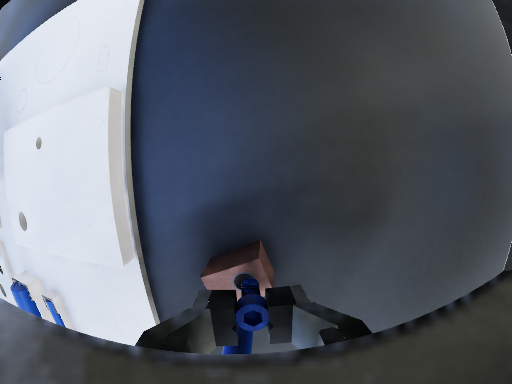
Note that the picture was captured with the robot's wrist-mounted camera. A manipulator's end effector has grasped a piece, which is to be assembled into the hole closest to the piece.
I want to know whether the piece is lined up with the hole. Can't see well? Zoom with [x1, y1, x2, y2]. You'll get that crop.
[190, 240, 290, 340]
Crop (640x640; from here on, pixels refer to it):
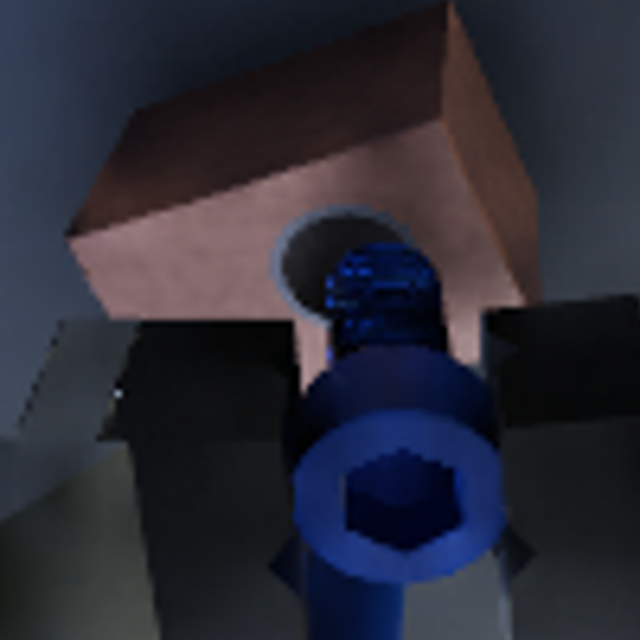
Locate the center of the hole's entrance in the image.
[347, 269]
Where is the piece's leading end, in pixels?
[384, 286]
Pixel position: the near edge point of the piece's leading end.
[391, 237]
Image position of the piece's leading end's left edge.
[328, 279]
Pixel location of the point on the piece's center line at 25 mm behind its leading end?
[391, 473]
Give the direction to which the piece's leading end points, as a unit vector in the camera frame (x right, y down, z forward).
[-0.04, -0.06, 1.00]
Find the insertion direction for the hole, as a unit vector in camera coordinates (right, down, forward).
[0.04, -0.14, 0.99]
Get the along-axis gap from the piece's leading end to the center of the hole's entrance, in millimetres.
2.3 mm
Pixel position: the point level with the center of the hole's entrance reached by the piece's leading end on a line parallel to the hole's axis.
[386, 271]
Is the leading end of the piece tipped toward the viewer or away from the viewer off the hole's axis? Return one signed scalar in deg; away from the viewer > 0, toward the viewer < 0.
+5
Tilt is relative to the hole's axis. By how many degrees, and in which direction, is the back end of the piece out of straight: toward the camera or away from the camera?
5°, toward the camera
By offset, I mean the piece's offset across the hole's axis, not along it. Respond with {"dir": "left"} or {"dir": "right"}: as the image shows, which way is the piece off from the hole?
{"dir": "right"}
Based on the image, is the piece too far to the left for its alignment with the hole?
No
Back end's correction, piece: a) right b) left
b
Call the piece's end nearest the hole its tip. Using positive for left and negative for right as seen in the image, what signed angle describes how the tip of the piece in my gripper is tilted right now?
4°
